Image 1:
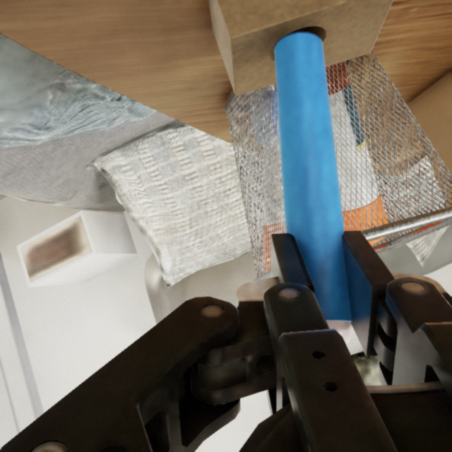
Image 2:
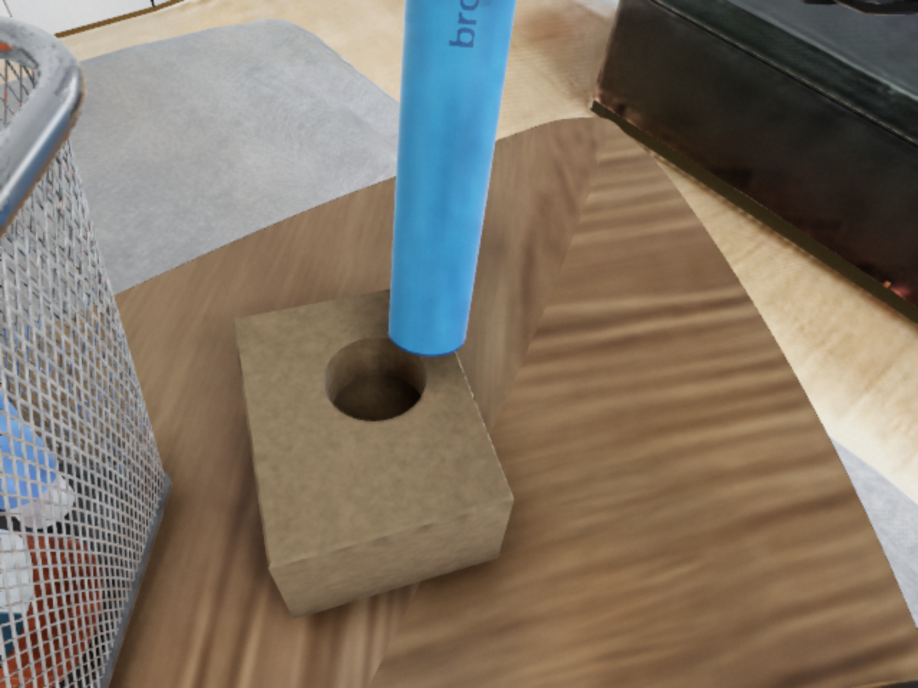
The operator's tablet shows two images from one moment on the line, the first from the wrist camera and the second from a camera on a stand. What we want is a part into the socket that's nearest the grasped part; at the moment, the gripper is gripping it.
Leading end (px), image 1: (298, 47)
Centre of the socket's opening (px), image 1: (297, 44)
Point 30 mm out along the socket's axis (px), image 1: (324, 115)
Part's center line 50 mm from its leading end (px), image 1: (309, 177)
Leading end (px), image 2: (427, 333)
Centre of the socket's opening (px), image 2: (375, 377)
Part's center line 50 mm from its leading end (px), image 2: (450, 103)
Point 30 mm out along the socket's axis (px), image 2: (368, 285)
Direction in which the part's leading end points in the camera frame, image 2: [-0.11, 0.82, 0.57]
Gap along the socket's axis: 7.4 mm
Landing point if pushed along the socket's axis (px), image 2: (426, 353)
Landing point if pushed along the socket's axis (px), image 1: (291, 29)
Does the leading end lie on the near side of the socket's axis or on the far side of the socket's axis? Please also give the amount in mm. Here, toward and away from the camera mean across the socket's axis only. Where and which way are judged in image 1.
Near side, 13.2 mm
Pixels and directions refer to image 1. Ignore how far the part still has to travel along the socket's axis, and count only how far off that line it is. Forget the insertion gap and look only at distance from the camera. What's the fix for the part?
Move it away from the camera.
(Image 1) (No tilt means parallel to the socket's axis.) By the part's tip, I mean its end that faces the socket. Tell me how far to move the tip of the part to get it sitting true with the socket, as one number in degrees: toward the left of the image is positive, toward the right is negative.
13°
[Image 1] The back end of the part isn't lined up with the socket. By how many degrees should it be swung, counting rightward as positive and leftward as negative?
+13°
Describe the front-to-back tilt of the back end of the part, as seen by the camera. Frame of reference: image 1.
Leaning toward the camera
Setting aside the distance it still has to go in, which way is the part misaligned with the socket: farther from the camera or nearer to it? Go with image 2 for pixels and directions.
Farther
